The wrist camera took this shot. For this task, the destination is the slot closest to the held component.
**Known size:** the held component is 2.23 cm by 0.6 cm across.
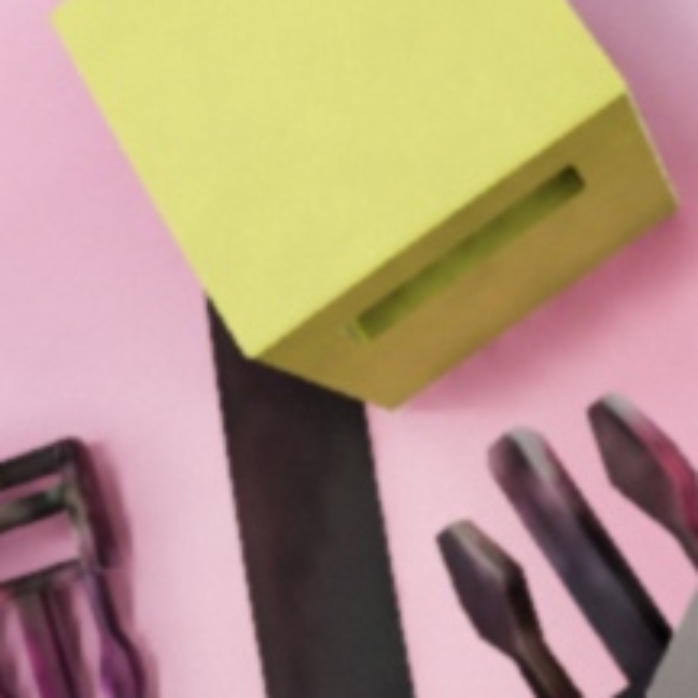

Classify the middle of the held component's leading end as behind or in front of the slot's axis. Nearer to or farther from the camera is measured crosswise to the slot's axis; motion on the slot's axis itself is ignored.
In front
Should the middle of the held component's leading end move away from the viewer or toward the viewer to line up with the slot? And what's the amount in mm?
Away, 19.5 mm
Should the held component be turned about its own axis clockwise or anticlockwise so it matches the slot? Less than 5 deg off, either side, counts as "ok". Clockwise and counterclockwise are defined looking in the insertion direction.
Clockwise
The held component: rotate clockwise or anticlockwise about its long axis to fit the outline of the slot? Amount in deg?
Clockwise, 21 deg
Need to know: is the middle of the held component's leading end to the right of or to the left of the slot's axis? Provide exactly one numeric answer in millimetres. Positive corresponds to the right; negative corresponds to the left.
-5.4
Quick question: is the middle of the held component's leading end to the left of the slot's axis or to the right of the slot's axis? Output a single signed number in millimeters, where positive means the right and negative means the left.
-5.4
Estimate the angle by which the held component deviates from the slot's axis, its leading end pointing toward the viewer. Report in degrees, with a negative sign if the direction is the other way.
-3
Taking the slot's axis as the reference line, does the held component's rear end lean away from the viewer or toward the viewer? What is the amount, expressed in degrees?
Toward, 3 deg
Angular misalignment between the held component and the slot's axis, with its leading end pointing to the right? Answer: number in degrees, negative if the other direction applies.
1
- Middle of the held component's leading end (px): (506, 438)
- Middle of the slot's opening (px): (464, 256)
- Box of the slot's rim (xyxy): [337, 162, 587, 345]
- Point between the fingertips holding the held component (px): (667, 685)
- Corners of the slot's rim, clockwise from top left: (337, 330), (571, 162), (587, 187), (366, 345)
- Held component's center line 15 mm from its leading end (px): (617, 606)
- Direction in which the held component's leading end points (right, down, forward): [-0.56, -0.79, 0.24]
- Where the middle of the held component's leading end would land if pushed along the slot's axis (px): (370, 231)
